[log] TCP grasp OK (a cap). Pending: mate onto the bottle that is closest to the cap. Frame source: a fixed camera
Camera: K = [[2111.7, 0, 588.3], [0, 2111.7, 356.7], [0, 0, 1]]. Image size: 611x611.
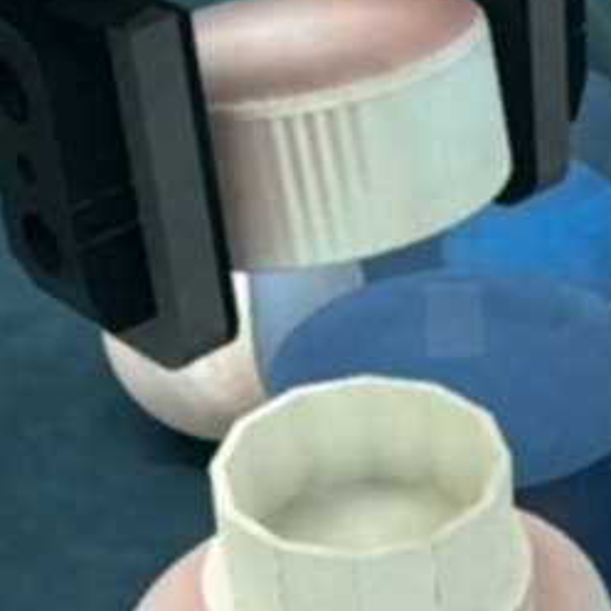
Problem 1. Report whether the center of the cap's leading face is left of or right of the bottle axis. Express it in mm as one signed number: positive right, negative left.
-1.5
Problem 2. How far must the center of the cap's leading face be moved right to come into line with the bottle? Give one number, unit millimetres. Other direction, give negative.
1.5
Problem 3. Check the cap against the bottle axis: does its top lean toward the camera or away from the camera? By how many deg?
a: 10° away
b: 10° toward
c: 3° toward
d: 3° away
a
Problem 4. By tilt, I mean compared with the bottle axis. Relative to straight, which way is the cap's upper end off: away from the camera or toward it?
Its upper end is off away from the camera.
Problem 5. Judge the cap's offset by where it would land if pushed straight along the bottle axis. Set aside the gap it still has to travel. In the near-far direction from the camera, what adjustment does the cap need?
Move it nearer the camera.
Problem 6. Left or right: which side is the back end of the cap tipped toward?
Left
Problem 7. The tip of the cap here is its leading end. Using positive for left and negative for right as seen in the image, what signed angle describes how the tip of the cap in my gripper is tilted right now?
-6°
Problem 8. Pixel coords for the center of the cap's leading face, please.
[325, 195]
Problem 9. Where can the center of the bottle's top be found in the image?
[361, 462]
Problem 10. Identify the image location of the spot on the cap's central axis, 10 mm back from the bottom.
[307, 106]
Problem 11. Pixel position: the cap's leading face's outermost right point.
[510, 162]
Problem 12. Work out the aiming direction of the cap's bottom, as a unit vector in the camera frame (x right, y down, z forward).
[0.13, 0.89, 0.44]
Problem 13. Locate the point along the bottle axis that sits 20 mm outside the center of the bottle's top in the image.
[349, 317]
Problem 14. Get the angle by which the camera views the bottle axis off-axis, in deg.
53
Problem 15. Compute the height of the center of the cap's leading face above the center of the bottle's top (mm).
34.1
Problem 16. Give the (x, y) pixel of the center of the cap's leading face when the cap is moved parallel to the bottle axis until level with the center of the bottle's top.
[346, 449]
